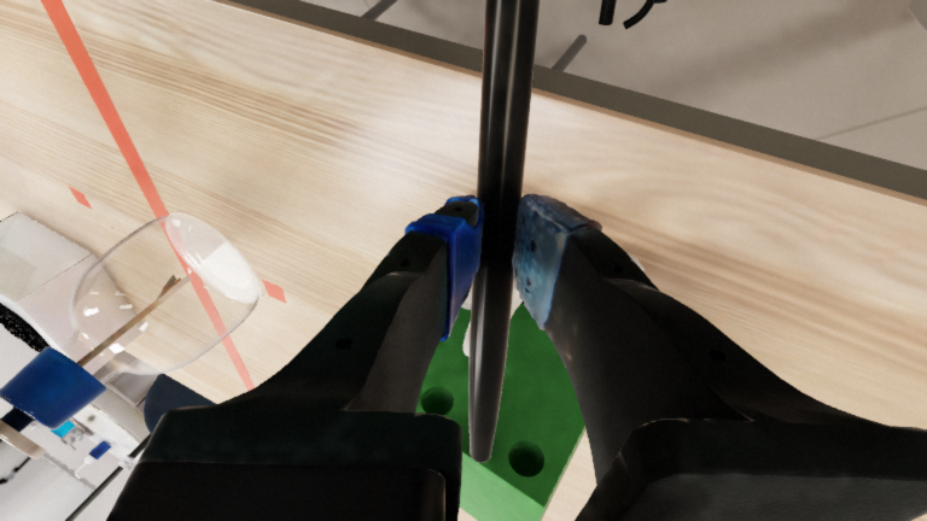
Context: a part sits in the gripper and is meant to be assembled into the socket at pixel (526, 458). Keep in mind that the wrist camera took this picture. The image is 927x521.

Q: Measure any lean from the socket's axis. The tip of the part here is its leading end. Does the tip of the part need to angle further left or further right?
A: Further left
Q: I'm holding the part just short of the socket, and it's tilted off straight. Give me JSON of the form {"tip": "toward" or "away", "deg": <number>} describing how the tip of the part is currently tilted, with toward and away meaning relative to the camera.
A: {"tip": "toward", "deg": 18}
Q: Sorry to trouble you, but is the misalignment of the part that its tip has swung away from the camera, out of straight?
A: No
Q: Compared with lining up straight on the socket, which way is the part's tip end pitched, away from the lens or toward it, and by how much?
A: Toward the lens, 18°
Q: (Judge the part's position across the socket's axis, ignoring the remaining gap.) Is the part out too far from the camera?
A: No
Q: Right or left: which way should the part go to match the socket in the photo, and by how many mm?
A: Right, 16 mm
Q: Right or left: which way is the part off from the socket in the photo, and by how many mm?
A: Left, 16 mm
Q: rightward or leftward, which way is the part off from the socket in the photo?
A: leftward
